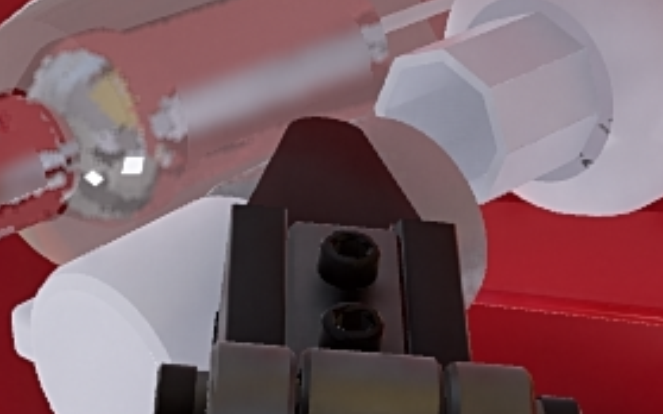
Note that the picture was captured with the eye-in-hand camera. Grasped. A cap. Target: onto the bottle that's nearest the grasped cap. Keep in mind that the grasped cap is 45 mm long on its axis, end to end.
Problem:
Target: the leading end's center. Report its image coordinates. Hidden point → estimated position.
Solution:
(403, 219)
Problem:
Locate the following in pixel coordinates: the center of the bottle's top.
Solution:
(439, 130)
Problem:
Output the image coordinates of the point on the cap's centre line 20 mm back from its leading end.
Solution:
(279, 287)
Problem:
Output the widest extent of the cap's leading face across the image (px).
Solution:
224 px
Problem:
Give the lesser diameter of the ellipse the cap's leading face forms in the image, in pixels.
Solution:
151 px
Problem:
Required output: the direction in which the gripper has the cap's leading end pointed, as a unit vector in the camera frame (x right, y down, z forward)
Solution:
[0.69, -0.37, 0.63]
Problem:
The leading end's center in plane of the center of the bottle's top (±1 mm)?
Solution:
no
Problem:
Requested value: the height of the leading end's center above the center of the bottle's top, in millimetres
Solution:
15.6 mm
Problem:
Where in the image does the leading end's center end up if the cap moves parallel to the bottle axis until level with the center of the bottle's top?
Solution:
(489, 178)
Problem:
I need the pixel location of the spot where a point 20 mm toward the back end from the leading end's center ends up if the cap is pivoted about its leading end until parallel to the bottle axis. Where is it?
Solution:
(279, 277)
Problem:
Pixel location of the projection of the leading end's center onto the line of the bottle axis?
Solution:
(351, 167)
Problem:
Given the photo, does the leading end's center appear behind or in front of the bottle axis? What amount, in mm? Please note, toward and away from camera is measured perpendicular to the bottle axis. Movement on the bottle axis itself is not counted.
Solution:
in front, 4.1 mm
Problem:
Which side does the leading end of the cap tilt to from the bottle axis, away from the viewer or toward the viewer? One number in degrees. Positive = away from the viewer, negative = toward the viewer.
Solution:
-2
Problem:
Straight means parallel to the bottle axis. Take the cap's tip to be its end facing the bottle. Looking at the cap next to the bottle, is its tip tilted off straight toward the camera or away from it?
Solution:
Its tip is tilted off toward the camera.
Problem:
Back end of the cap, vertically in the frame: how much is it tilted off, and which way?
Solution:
3°, down
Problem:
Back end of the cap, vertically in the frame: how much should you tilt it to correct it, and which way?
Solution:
3°, up
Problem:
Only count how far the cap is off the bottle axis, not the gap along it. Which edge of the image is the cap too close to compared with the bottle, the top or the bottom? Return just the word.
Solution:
bottom
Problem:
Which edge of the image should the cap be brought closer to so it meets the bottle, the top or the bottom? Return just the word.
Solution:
top
